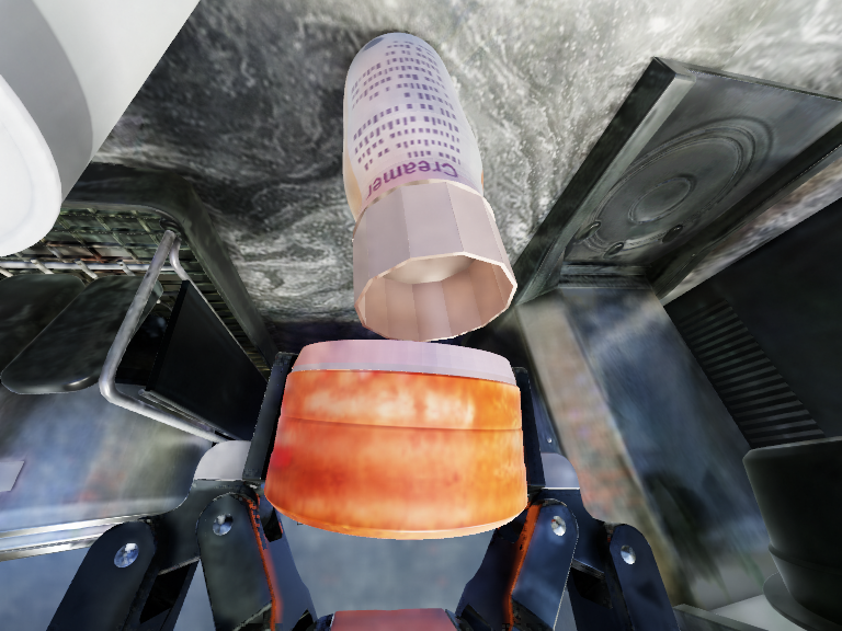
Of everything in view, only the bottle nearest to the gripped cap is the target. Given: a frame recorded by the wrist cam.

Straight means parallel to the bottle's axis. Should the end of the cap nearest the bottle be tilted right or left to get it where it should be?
left
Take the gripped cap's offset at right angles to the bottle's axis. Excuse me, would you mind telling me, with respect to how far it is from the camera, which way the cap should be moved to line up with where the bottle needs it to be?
Farther from the camera
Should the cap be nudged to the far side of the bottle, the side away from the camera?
Yes
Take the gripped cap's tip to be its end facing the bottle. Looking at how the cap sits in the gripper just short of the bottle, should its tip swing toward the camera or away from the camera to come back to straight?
Its tip should swing 13° away from the camera.
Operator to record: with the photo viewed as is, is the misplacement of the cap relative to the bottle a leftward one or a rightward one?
Leftward
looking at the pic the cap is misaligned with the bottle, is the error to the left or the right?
to the left
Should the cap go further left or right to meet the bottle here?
right
